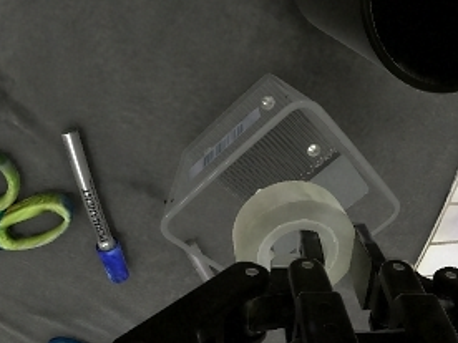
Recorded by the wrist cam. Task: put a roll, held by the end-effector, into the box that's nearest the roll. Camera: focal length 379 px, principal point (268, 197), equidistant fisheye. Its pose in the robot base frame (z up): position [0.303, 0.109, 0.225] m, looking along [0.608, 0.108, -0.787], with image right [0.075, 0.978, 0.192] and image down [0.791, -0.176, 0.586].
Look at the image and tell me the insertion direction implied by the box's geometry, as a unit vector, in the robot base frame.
[0.00, 0.00, -1.00]
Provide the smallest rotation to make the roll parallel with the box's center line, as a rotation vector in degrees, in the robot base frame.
[-2, 10, 0]
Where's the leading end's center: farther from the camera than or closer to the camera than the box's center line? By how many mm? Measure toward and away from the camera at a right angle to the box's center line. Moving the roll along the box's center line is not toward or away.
closer, 11.0 mm
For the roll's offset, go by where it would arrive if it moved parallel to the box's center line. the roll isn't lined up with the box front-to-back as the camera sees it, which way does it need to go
back, away from the camera
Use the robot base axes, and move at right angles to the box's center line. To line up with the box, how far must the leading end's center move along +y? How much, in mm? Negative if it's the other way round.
3.0
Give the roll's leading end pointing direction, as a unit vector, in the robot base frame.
[0.17, 0.04, -0.98]
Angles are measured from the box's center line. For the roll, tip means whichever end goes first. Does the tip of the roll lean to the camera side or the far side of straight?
It leans to the far side, by 10°.
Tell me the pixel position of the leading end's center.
(292, 231)
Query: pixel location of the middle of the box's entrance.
(289, 220)
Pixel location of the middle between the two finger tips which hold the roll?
(331, 242)
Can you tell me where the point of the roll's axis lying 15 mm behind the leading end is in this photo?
(299, 249)
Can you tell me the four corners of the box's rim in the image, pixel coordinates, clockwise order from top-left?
(160, 229), (304, 100), (400, 211), (278, 300)
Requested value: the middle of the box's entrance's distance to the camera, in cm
19.8 cm
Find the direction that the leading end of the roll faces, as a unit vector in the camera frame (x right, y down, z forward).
[-0.14, -0.45, 0.88]
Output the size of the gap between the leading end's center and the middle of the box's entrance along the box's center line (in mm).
19.7 mm
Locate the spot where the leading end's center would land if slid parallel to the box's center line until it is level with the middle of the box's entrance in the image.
(282, 205)
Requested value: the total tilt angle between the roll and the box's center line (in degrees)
10°
